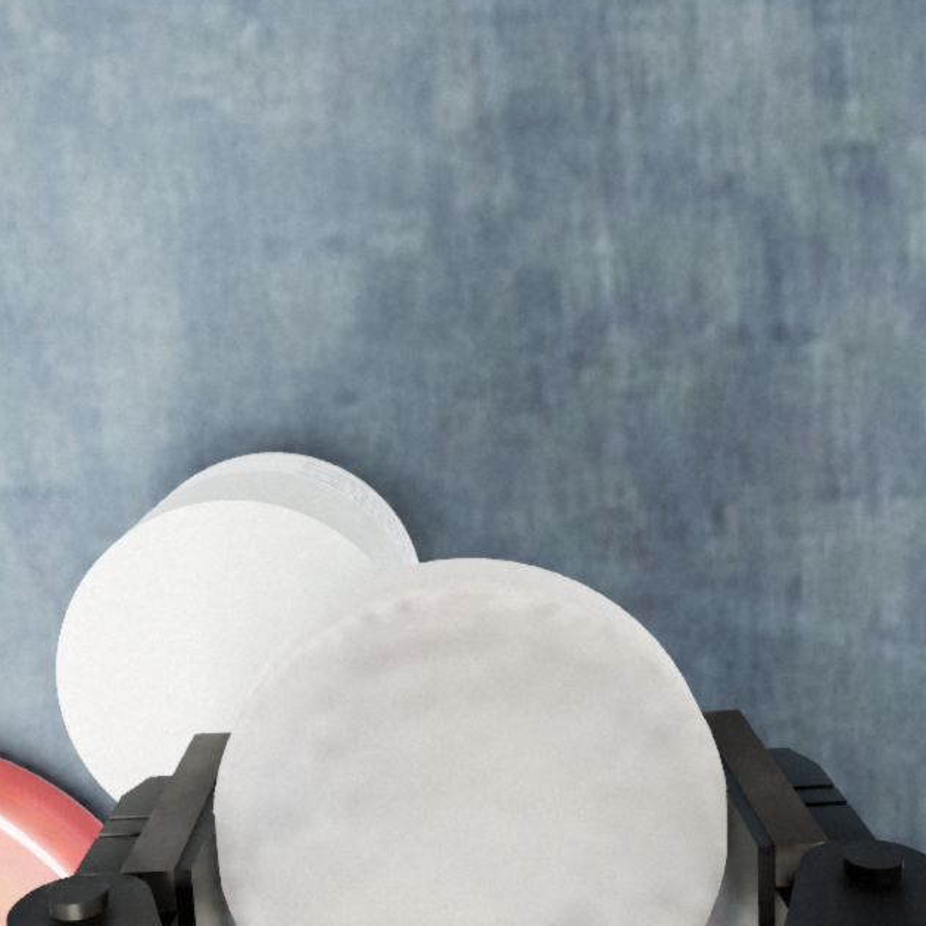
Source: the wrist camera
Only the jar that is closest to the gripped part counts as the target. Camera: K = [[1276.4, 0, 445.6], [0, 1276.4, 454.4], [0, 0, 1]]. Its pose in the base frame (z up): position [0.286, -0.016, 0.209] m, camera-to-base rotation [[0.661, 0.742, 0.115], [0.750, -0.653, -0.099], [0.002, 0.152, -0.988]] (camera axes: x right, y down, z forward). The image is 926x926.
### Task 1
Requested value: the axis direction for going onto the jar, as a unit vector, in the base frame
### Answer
[0.00, 0.00, -1.00]
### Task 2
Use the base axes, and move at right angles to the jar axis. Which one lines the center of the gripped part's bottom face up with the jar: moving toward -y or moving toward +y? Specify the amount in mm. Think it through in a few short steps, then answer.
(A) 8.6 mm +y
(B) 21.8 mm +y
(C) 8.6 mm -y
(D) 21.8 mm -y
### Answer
Move to the right ≈ -29.9 mm, along [0.81, 0.59, 0.00]
Move further from the camera ≈ 5.1 mm, along [0.59, -0.81, 0.00]
y: -29.9 × 0.59 + 5.1 × -0.81 = -21.8 mm
Answer: D
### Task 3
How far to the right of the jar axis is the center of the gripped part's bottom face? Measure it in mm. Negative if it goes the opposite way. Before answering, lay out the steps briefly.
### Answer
Leading end at (469, 790), jar at (237, 677)
Gap along the axis ≈ 33.2 mm
Pushed straight on, it lands at (464, 688)
Its miss has a component of 224.2 px to the right
Scale that way ≈ 7.51 px/mm
Offset = 224.2 / 7.51 = 29.9 mm
Answer: 29.9
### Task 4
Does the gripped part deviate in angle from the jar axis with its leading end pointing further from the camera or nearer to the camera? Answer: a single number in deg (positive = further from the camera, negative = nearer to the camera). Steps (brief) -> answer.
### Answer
Leading end at (469, 790)
10 mm back along its center line: (471, 834)
If it were straight, that would be at (471, 832)
The difference has a component of 2.4 px further from the camera
At about 9.47 px/mm, that's 2.4 / 9.47 = 0.3 mm
Its rear end leans asin(0.3 / 10) = 2° that way, so its leading end points nearer to the camera
Answer: -2
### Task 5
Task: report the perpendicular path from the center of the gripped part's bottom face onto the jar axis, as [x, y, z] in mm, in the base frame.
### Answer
[-21.1, -21.8, 0.0]
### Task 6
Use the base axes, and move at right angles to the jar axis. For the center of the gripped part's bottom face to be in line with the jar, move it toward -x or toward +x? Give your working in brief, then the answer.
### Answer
Move to the right ≈ -29.9 mm, along [0.81, 0.59, 0.00]
Move further from the camera ≈ 5.1 mm, along [0.59, -0.81, 0.00]
x: -29.9 × 0.81 + 5.1 × 0.59 = -21.2 mm
Answer: -x
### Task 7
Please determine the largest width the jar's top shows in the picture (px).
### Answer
364 px
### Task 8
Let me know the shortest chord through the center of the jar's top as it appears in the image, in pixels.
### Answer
343 px
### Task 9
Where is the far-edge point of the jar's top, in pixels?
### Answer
(202, 845)
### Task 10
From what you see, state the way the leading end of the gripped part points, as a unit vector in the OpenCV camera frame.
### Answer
[0.00, -0.18, 0.98]
